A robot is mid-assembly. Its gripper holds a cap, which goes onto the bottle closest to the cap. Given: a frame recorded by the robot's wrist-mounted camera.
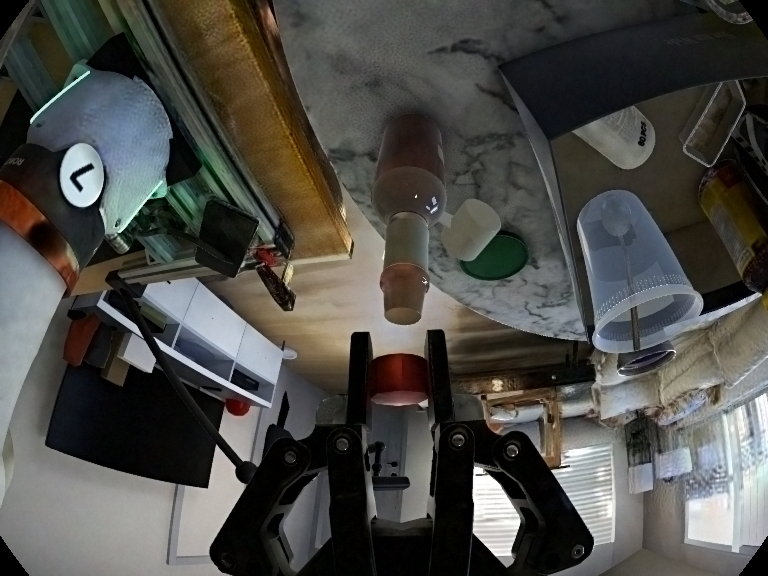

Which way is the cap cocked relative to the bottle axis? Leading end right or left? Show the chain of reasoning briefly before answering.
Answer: Leading end at [398, 364]
10 mm back along its center line: [399, 387]
If it were straight, that would be at [396, 387]
The difference has a component of 2.3 px right
At about 2.49 px/mm, that's 2.3 / 2.49 = 0.9 mm
Its tail end leans asin(0.9 / 10) = 5° that way, so its leading end points left
Answer: left
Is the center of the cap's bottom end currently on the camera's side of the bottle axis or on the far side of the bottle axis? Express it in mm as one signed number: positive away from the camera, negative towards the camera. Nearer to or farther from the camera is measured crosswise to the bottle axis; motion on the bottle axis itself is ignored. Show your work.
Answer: Leading end at [398, 364], bottle at [402, 316]
Gap along the axis ≈ 28.8 mm
Pushed straight on, it lands at [402, 305]
Its miss has a component of 11.5 px towards the camera
Scale that way ≈ 1.05 px/mm
Offset = 11.5 / 1.05 = 11.0 mm
Answer: -11.0
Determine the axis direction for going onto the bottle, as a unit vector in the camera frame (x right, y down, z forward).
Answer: [0.09, -0.83, 0.56]
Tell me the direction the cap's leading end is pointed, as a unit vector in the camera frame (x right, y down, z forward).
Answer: [0.00, -0.82, 0.58]
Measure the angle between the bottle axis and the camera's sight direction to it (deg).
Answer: 61 degrees
